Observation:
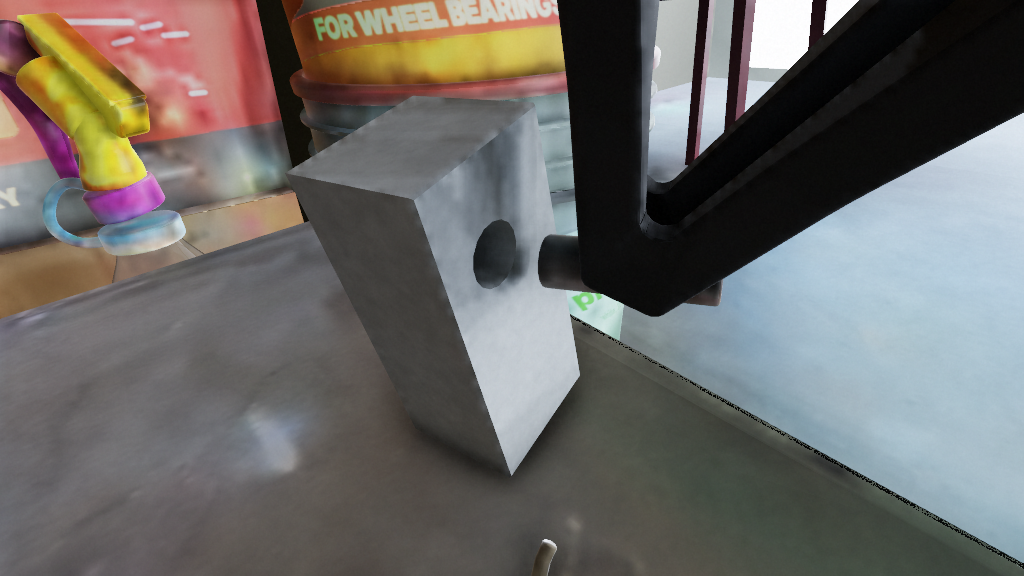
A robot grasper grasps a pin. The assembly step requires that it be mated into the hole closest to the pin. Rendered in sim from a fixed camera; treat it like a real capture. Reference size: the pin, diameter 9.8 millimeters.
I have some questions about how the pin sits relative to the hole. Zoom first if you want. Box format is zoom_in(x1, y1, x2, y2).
zoom_in(430, 170, 600, 340)
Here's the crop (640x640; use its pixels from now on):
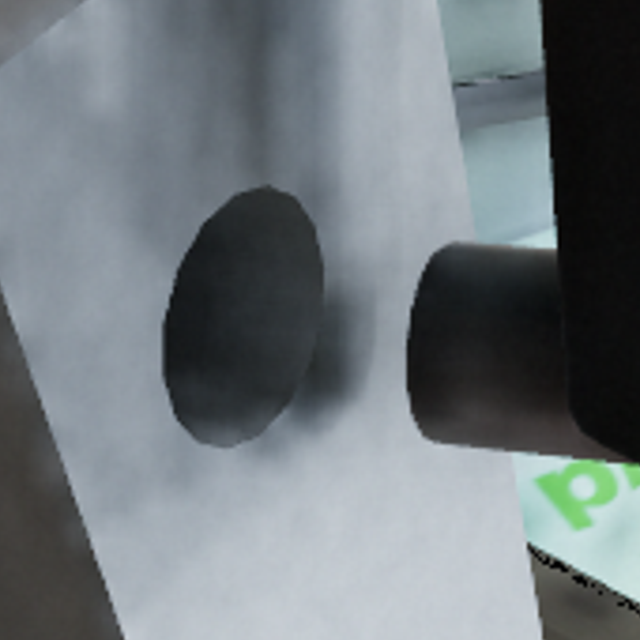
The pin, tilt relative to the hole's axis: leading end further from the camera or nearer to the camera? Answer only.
nearer
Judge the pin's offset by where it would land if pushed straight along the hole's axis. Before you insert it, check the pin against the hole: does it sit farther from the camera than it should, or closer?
Farther
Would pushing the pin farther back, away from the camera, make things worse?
Yes
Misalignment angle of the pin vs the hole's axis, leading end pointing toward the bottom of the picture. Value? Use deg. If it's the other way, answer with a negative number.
8
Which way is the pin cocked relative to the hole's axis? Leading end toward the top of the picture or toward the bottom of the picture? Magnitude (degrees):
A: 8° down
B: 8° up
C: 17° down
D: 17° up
A
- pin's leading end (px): (433, 342)
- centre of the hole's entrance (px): (247, 319)
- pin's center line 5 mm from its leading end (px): (532, 351)
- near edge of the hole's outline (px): (167, 300)
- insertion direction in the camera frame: [-0.81, -0.23, 0.53]
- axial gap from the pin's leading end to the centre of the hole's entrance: 5 mm
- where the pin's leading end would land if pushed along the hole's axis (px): (350, 321)
